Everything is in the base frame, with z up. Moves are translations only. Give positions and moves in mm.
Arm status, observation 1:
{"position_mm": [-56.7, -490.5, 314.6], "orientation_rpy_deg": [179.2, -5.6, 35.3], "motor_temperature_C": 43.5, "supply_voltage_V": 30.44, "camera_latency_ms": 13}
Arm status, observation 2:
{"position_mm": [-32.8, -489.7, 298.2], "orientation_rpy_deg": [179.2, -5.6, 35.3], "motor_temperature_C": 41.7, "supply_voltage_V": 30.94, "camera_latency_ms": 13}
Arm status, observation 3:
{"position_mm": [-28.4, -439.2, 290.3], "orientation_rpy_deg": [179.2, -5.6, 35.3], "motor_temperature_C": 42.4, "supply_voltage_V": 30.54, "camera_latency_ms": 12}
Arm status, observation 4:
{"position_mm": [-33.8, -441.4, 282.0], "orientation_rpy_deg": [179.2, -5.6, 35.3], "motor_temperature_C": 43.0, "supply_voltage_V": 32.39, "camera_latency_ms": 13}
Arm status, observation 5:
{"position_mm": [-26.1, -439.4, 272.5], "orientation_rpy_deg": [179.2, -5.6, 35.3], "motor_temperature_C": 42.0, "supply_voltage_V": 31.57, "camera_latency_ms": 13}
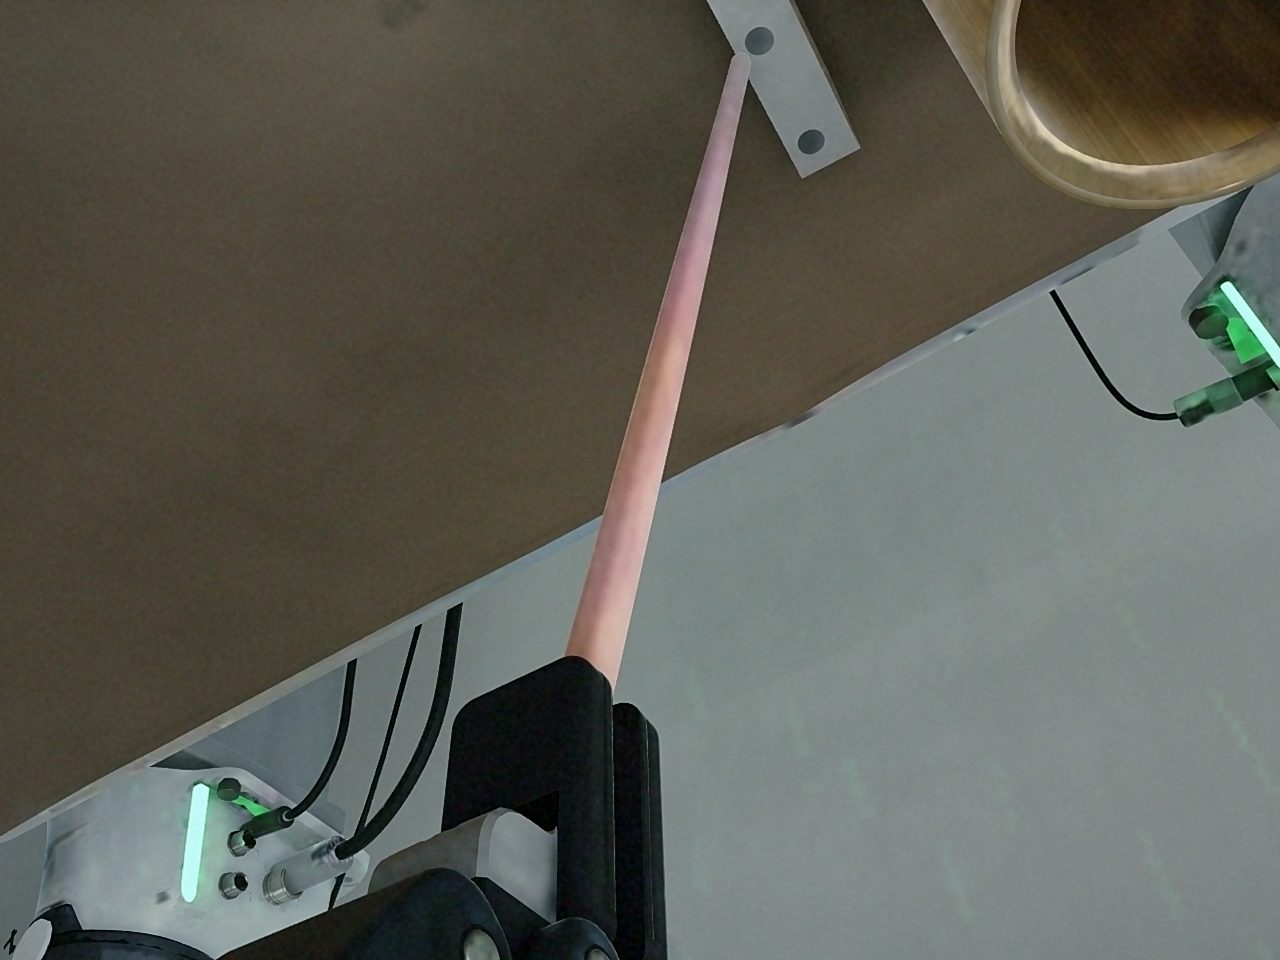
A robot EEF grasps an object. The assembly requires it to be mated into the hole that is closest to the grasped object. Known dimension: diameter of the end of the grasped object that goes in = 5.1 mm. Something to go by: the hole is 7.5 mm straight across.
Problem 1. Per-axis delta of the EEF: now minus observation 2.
[6.7, 50.3, -25.7]
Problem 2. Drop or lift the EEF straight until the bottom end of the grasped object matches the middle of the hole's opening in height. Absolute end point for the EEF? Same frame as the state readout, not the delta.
[-26.1, -439.4, 252.7]
